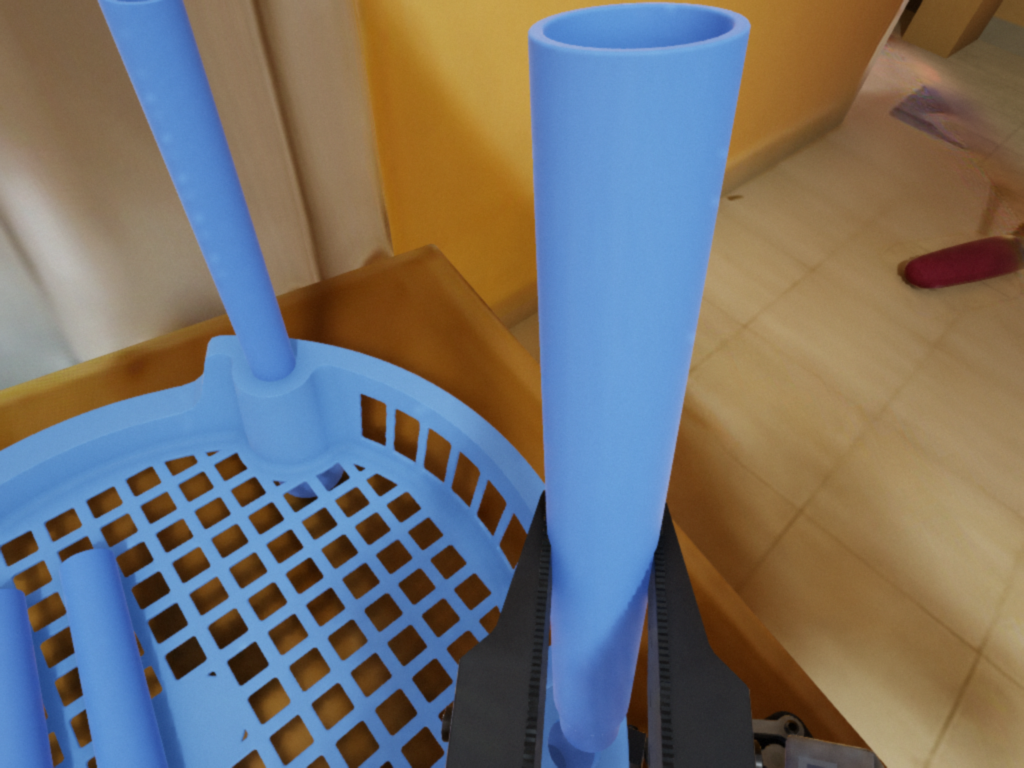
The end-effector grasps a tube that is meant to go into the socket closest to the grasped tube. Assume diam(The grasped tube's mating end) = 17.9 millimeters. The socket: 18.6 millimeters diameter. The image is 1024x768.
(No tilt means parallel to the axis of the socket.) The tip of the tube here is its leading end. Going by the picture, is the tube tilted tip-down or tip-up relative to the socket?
tip-down
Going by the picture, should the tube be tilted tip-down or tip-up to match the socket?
tip-up
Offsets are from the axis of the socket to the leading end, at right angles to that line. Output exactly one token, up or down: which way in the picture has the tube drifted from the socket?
up
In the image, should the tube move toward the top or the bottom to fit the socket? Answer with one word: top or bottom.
bottom
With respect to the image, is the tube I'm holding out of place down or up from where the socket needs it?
up
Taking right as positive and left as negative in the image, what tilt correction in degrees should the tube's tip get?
-8°
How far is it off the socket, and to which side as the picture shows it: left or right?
1.2 mm to the left
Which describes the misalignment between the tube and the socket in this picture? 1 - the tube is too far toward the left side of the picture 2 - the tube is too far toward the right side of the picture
1
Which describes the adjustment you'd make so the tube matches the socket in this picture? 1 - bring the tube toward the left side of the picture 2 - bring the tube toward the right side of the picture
2
